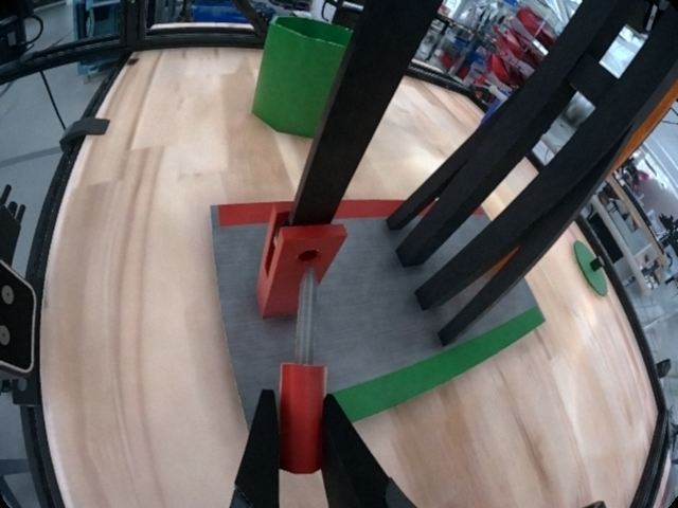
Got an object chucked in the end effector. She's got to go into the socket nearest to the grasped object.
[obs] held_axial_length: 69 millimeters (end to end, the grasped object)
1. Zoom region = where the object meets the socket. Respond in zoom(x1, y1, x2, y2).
zoom(260, 210, 390, 340)
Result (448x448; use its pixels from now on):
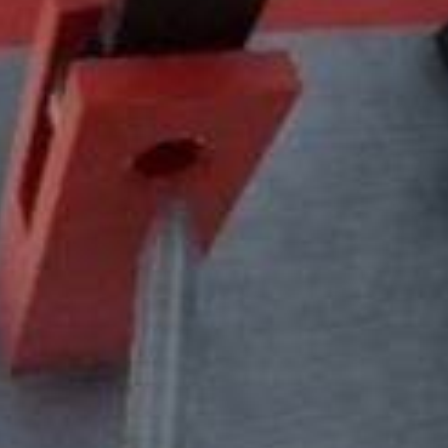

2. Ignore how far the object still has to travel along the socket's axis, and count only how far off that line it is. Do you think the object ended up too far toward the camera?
No

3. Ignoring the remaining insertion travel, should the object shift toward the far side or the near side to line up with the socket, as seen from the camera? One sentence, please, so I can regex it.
It should shift toward the near side.

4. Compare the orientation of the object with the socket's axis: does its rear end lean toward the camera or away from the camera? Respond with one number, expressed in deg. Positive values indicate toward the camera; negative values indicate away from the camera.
-8

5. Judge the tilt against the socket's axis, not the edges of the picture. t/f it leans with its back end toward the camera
false
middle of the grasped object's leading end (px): (174, 200)
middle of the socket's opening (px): (168, 165)
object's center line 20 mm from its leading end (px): (160, 398)
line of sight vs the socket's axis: 62°
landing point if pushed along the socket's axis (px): (166, 175)
